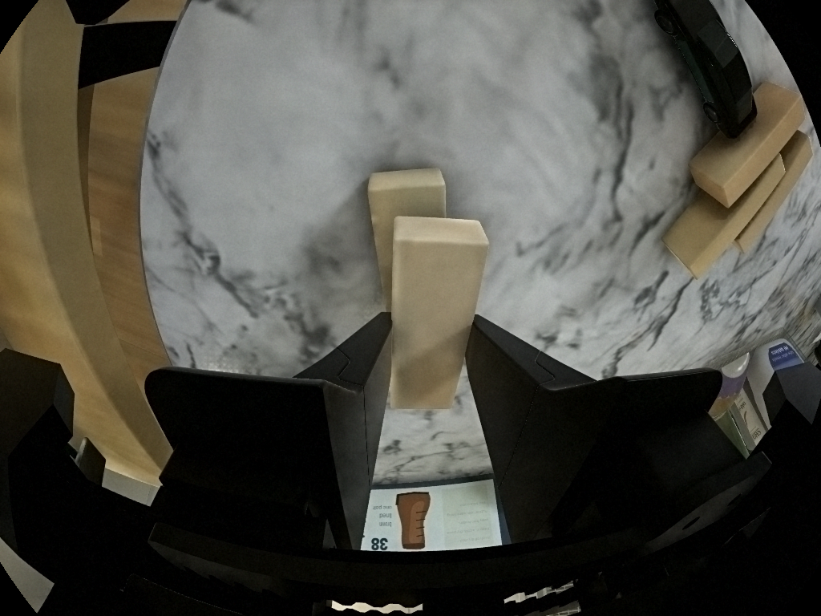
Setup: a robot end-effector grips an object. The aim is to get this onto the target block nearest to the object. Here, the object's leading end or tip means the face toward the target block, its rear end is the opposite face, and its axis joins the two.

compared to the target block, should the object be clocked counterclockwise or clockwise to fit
counterclockwise
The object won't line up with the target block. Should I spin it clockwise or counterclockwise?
Spin it 7° counterclockwise.
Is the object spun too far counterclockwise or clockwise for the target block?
Clockwise
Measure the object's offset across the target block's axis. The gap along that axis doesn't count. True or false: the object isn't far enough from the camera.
False
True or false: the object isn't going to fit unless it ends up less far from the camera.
True
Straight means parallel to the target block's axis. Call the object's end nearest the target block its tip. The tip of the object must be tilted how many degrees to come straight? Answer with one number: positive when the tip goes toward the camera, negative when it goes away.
+4°
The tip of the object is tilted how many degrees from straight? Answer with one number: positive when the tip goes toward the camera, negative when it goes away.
-4°
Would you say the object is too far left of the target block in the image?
No
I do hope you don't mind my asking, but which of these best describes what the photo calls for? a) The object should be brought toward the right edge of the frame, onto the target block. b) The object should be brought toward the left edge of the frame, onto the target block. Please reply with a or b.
b
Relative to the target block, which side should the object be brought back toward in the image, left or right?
Left
